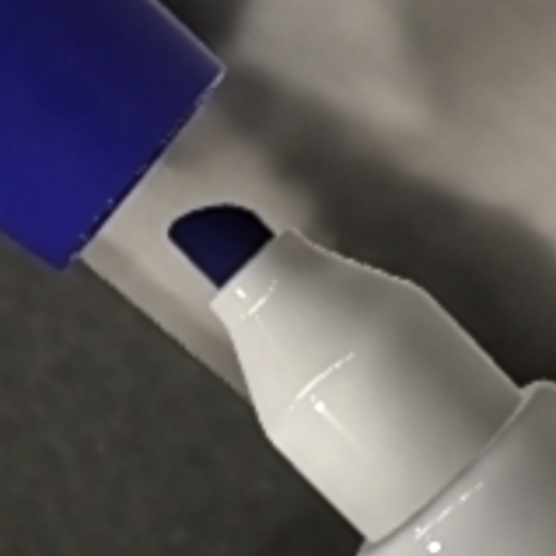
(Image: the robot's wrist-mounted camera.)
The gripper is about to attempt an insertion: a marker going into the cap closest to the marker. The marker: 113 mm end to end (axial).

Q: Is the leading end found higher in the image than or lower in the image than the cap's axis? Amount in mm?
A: Lower, 0.6 mm

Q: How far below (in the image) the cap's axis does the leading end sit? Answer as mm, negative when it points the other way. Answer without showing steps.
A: +0.6

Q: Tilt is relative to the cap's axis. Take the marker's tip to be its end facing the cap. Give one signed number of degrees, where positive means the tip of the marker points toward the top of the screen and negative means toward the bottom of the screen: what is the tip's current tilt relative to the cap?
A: 7

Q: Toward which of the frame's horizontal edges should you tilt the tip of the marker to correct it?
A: Toward the bottom edge

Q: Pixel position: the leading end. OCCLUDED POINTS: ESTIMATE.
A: (182, 213)

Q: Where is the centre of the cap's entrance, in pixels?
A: (144, 170)

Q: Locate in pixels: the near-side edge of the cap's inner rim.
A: (142, 168)

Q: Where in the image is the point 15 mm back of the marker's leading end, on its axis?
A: (362, 398)

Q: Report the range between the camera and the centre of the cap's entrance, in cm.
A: 13.7 cm

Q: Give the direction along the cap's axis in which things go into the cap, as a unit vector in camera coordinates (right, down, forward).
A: [-0.75, -0.61, -0.27]

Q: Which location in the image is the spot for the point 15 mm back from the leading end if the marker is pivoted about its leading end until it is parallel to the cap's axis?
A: (381, 374)

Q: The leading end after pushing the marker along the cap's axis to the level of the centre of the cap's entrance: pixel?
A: (138, 178)

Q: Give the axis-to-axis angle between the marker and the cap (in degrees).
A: 8°
